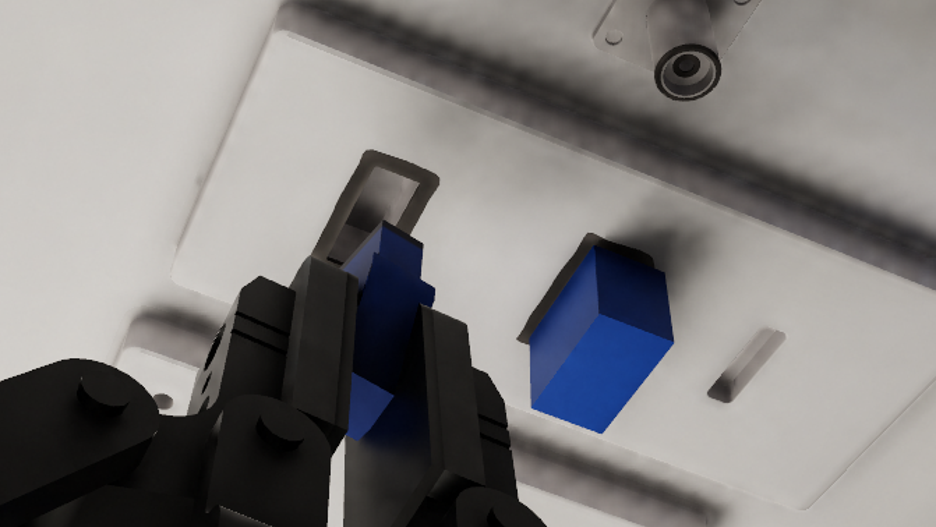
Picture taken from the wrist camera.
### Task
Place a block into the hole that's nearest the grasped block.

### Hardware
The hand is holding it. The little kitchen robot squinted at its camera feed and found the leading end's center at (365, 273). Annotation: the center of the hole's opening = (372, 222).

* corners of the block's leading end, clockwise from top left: (383, 219), (424, 244), (349, 323), (309, 301)
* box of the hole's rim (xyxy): [324, 164, 421, 276]
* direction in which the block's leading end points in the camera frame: [0.12, -0.66, 0.74]
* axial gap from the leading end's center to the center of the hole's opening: 0.018 m
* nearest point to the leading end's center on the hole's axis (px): (363, 300)
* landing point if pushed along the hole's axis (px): (374, 195)
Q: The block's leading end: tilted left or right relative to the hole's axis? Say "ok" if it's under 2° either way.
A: ok
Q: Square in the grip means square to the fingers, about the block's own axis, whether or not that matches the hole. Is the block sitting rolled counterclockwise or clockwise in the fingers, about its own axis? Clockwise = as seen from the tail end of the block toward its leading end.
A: clockwise
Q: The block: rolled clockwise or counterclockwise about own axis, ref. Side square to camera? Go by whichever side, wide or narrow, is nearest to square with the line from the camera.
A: clockwise
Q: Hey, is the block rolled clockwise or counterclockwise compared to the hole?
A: clockwise
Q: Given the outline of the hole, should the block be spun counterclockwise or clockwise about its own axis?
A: counterclockwise
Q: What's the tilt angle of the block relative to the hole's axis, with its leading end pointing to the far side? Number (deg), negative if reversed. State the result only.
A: 0
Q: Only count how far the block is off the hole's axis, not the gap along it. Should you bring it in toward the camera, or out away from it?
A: Out away from it
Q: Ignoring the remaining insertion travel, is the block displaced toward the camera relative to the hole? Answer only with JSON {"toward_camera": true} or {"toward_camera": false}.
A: {"toward_camera": true}
